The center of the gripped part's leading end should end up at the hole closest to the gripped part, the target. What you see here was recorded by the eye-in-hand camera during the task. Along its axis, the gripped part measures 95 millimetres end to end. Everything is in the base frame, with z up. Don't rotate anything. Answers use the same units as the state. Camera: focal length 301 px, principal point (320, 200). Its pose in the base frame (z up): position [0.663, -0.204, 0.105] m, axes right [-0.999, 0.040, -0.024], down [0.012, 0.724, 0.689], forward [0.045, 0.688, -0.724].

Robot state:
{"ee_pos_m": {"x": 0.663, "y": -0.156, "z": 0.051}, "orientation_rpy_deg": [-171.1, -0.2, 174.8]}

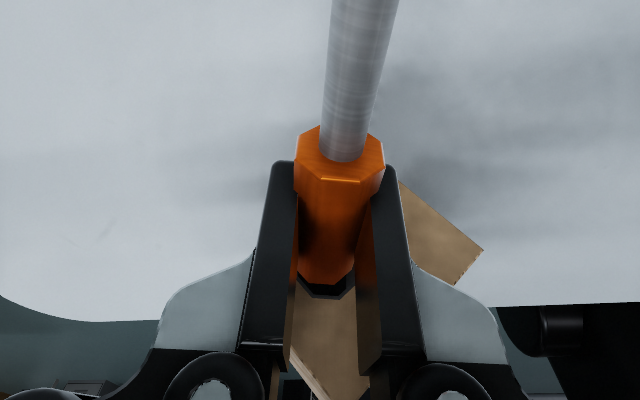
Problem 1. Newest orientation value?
[-171.1, -0.2, 174.8]
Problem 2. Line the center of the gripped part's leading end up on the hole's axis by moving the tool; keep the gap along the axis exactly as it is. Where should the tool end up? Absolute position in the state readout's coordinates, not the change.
{"x": 0.661, "y": -0.156, "z": 0.050}
